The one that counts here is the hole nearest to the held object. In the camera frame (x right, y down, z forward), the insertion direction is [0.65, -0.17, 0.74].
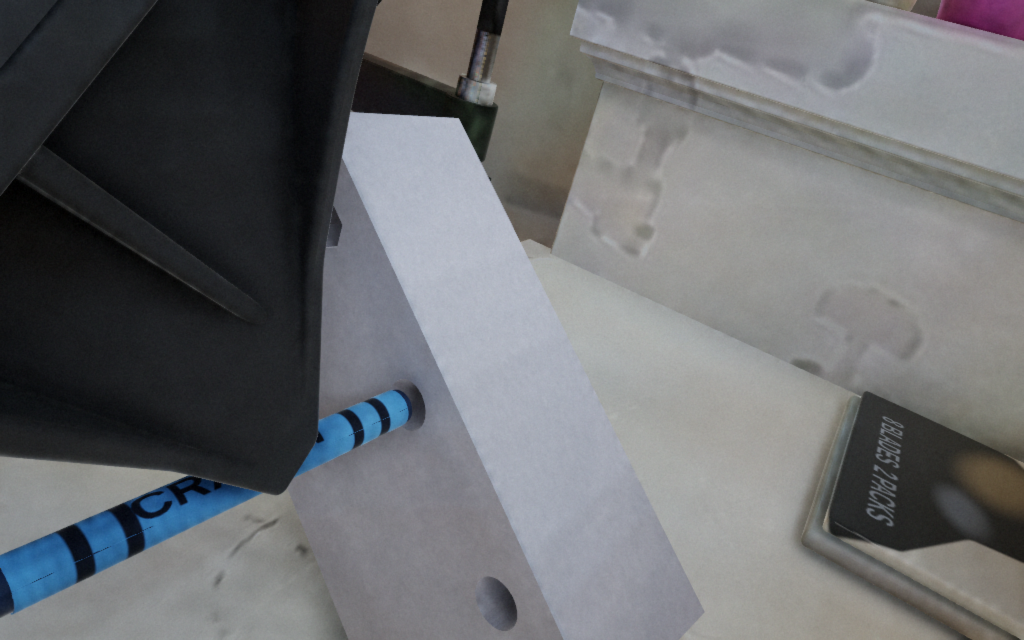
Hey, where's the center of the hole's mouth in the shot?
(407, 405)
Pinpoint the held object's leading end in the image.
(401, 405)
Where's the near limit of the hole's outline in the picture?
(423, 399)
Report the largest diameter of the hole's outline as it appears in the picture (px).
54
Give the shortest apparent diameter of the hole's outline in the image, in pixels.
33
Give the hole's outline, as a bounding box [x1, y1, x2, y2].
[389, 378, 425, 431]
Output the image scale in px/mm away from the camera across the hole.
2.9
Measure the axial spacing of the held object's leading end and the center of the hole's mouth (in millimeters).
1.9
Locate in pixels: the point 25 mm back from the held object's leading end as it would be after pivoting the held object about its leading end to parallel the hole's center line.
(298, 440)
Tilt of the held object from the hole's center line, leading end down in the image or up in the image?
Up
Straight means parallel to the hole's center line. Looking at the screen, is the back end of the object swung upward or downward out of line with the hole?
downward
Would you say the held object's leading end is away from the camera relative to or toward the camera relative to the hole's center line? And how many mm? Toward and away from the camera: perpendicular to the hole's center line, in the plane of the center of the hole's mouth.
0.4 mm toward
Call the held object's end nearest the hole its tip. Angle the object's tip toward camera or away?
toward
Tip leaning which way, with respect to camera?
Away from the camera.
